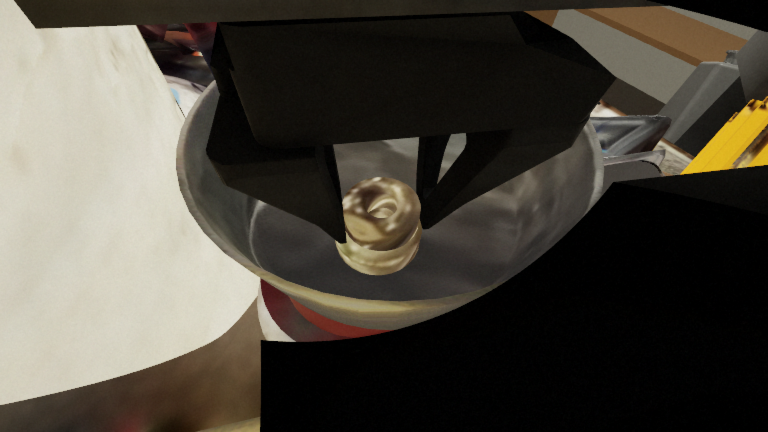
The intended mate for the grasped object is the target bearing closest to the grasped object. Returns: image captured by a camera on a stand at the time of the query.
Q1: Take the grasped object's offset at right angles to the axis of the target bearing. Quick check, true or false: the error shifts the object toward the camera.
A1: False
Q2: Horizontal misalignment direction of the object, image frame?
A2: right
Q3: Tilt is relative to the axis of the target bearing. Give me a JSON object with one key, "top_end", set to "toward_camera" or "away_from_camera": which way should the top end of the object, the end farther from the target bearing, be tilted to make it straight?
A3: {"top_end": "toward_camera"}
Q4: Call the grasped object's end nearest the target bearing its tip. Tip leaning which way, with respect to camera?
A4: Toward the camera.
